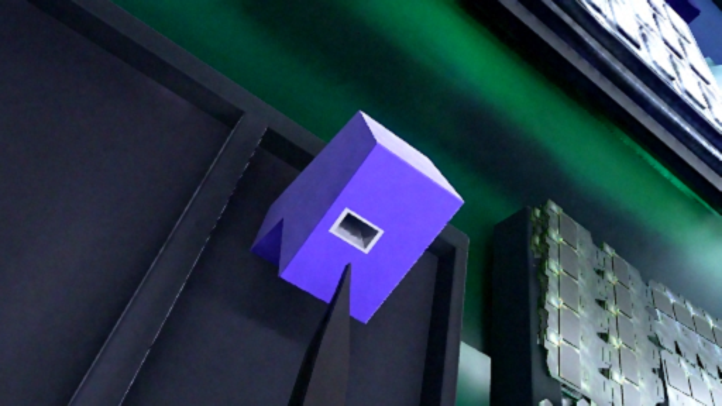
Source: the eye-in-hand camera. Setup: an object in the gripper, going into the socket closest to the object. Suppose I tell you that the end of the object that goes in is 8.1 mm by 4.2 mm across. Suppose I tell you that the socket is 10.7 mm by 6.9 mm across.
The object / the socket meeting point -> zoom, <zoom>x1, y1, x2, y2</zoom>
<zoom>280, 180, 440, 340</zoom>
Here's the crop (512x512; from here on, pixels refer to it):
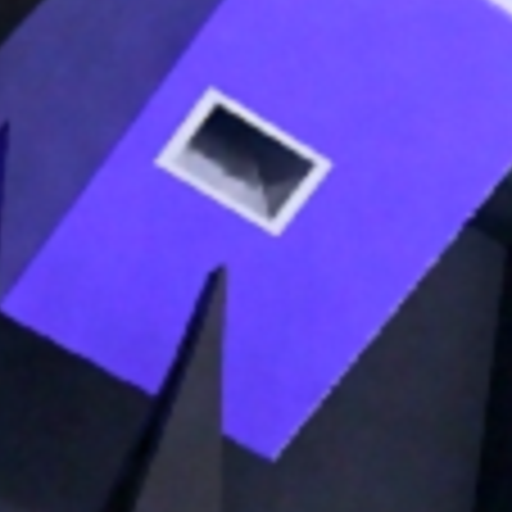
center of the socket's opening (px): (244, 163)
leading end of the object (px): (218, 271)
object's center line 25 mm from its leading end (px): (169, 475)
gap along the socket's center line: 15 mm
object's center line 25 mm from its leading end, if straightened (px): (251, 455)
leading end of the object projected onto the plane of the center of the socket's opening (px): (203, 190)
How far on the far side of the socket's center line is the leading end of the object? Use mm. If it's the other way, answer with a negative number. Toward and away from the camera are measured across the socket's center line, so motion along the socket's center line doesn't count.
2
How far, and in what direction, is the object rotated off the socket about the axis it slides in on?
13.2 degrees clockwise
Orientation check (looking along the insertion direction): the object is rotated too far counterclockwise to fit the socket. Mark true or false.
False
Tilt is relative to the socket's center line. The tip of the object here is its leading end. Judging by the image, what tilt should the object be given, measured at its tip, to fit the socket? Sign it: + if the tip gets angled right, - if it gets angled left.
-12.7°
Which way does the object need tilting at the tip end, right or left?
Left
